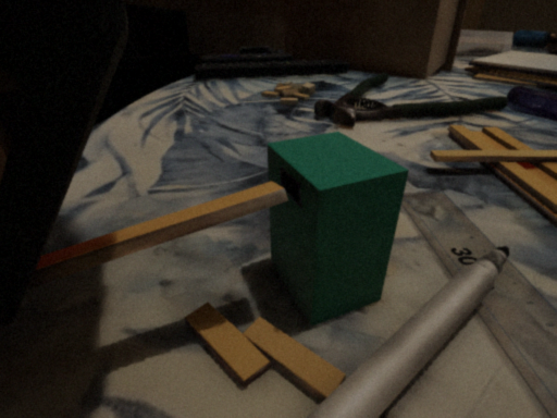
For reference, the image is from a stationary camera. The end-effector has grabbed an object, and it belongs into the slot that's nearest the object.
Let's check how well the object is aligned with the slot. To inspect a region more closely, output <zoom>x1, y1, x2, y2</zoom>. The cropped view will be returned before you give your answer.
<zoom>150, 50, 350, 250</zoom>
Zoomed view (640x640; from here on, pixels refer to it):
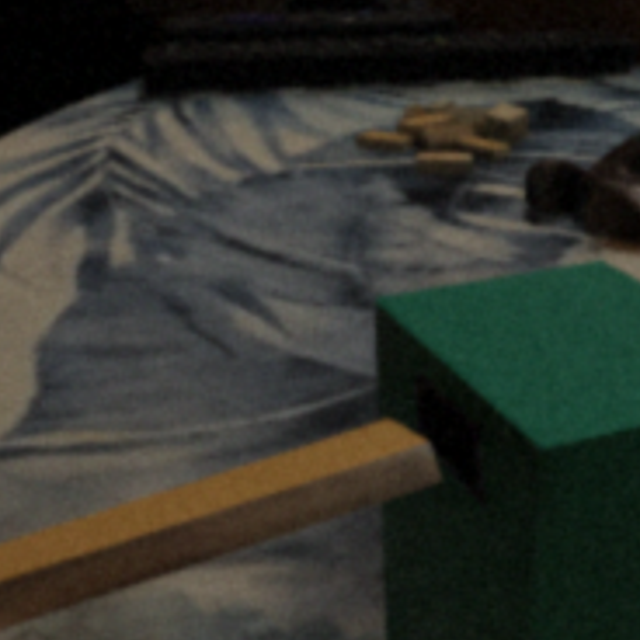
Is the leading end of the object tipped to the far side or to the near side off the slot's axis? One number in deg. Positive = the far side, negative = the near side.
-2.0
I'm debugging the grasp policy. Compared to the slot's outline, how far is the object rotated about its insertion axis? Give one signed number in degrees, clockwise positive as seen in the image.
-12.5°
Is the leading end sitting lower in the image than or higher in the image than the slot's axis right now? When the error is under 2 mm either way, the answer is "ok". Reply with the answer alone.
ok
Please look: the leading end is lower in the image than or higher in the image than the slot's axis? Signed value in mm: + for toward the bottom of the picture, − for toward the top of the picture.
0.5
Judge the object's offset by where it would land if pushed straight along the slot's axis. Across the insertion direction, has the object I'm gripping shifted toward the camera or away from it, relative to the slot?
It has shifted toward the camera.
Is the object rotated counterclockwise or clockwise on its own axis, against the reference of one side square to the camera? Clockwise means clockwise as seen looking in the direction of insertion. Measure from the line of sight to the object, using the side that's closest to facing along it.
Clockwise
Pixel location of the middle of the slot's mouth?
[449, 435]
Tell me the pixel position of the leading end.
[416, 447]
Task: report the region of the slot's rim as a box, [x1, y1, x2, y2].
[422, 383, 478, 494]
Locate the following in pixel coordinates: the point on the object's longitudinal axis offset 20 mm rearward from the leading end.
[223, 511]
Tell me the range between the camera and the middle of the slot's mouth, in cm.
10.6 cm
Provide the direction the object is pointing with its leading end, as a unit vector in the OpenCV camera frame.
[0.90, -0.32, 0.29]
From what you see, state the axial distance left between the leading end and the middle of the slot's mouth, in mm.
4.5 mm
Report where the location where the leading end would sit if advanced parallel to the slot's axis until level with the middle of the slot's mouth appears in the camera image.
[456, 438]
